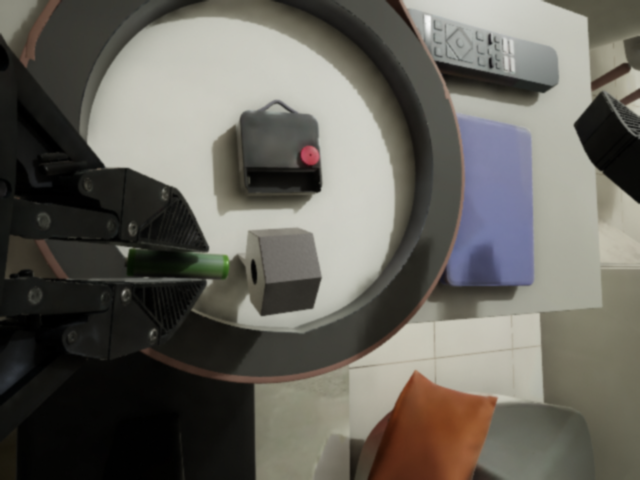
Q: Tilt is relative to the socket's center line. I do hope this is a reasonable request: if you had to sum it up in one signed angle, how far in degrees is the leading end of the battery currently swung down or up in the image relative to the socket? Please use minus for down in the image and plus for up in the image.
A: -8.5°

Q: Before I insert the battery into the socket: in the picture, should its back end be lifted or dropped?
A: Dropped

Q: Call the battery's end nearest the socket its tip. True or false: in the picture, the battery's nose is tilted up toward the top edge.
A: False

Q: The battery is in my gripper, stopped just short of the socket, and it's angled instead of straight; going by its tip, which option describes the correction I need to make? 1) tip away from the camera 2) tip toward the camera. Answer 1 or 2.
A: 2

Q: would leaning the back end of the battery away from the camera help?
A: yes

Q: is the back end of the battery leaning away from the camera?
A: no

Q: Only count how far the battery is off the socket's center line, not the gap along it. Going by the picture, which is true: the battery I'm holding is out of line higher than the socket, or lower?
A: higher

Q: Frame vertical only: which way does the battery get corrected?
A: Toward the bottom
